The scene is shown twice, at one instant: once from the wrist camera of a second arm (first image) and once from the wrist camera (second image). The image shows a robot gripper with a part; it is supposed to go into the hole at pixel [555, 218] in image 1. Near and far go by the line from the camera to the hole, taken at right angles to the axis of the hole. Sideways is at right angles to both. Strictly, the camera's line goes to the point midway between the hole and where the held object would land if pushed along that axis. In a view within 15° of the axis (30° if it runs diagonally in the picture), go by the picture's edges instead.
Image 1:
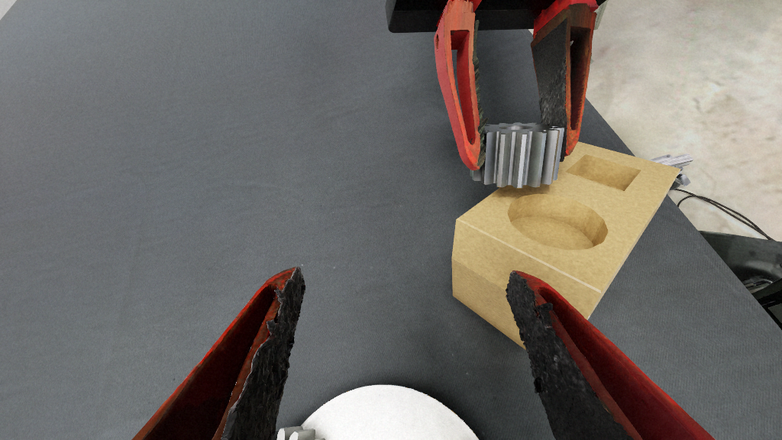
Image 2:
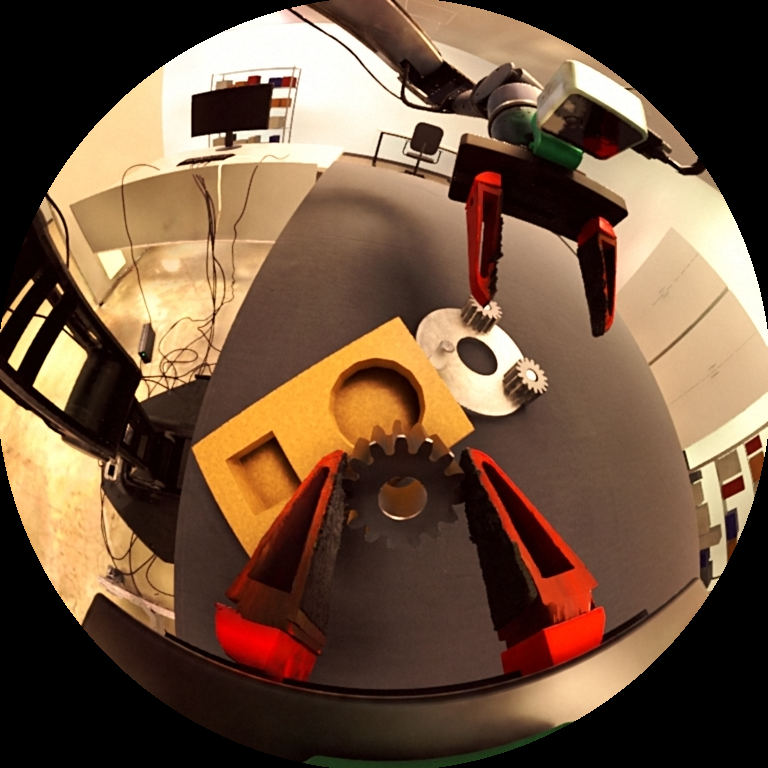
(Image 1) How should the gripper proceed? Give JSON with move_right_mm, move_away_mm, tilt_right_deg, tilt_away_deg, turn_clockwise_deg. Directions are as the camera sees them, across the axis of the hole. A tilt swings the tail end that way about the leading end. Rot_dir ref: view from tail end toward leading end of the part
{"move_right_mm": 24.7, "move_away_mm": -16.4, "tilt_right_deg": 8, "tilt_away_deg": -13, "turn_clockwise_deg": 0}
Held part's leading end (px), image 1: (511, 176)
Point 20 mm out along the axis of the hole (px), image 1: (568, 182)
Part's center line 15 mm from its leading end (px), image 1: (514, 147)
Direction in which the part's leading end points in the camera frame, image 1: [0.05, 0.92, 0.38]
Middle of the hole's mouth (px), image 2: (376, 404)
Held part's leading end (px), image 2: (399, 470)
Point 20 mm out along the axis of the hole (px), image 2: (376, 397)
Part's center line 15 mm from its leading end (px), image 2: (401, 486)
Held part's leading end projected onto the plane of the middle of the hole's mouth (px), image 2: (397, 468)
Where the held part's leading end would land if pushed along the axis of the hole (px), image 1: (508, 190)

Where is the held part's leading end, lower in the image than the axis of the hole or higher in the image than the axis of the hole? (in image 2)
Lower

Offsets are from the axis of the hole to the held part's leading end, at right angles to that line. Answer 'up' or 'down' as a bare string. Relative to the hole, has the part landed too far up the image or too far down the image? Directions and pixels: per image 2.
down
